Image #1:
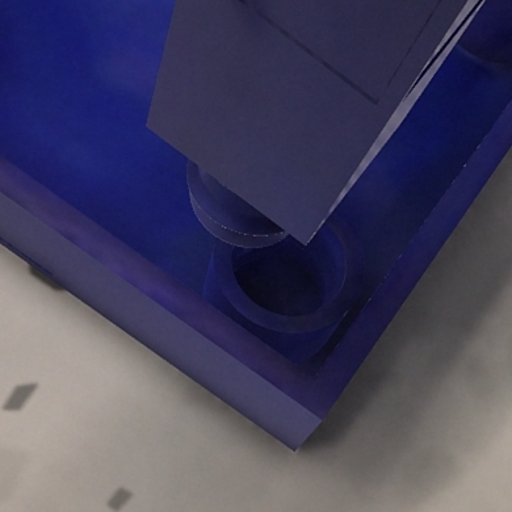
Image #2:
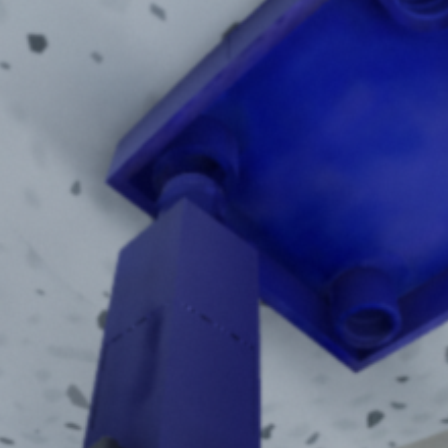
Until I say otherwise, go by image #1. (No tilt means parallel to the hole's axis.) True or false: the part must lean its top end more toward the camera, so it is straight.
True
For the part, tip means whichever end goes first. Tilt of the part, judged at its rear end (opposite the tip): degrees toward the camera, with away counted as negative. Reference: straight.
-2.6°
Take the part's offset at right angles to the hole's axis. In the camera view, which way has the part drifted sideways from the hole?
To the left
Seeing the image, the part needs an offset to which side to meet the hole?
The right
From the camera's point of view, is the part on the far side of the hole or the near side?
The near side
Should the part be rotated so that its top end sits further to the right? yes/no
no
